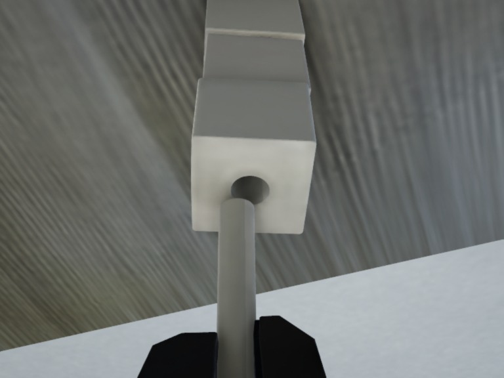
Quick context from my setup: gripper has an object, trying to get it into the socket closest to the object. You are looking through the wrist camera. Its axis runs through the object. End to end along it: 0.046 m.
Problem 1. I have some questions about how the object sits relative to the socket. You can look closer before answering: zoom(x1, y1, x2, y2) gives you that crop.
zoom(130, 160, 310, 340)
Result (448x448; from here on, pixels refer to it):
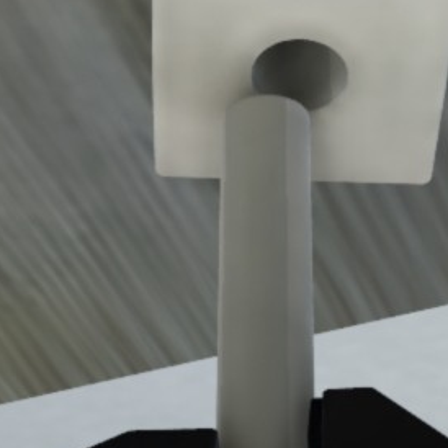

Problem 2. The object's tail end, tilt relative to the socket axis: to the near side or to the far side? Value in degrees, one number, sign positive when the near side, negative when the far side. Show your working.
Leading end at (265, 114)
30 mm back along its center line: (265, 410)
If it were straight, that would be at (264, 360)
The difference has a component of 61.8 px to the far side
At about 7.17 px/mm, that's 61.8 / 7.17 = 8.6 mm
Its tail end leans asin(8.6 / 30) = 17° that way, so its leading end points to the near side
Final answer: -17

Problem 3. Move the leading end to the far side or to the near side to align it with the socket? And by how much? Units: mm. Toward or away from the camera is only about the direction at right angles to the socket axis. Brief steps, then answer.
Leading end at (265, 114), socket at (299, 77)
Gap along the axis ≈ 2.1 mm
Pushed straight in, it lands at (265, 100)
Its miss has a component of 22.8 px to the far side
Scale that way ≈ 7.54 px/mm
Offset = 22.8 / 7.54 = 3.0 mm
Final answer: 3.0 mm to the near side
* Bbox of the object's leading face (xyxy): [221, 91, 309, 136]
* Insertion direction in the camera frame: [-0.02, -0.66, 0.75]
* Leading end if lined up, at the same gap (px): (300, 91)
